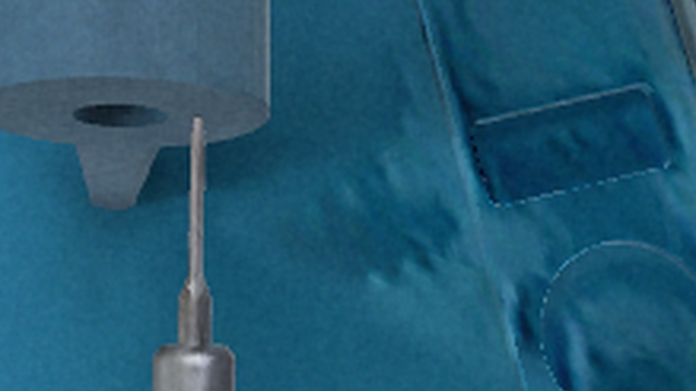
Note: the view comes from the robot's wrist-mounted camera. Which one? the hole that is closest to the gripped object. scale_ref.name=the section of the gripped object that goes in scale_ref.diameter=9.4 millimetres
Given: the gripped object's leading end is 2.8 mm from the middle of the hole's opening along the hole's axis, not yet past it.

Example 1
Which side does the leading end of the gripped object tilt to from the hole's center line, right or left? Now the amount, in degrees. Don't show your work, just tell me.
0°
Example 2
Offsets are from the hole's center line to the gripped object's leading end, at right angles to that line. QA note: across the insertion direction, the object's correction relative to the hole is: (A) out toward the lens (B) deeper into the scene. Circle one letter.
B
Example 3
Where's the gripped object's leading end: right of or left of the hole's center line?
right
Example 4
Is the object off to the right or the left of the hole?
It's off to the right.
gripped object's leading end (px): (198, 115)
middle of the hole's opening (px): (120, 116)
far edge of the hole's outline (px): (121, 127)
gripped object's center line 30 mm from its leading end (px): (193, 378)
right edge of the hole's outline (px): (169, 117)
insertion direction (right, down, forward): [0.00, -0.97, 0.23]
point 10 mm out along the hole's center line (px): (117, 194)
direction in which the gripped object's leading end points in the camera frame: [0.01, -1.00, 0.09]
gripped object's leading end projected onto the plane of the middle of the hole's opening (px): (198, 91)
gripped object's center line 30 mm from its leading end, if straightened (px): (194, 380)
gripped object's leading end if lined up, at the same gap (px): (119, 137)
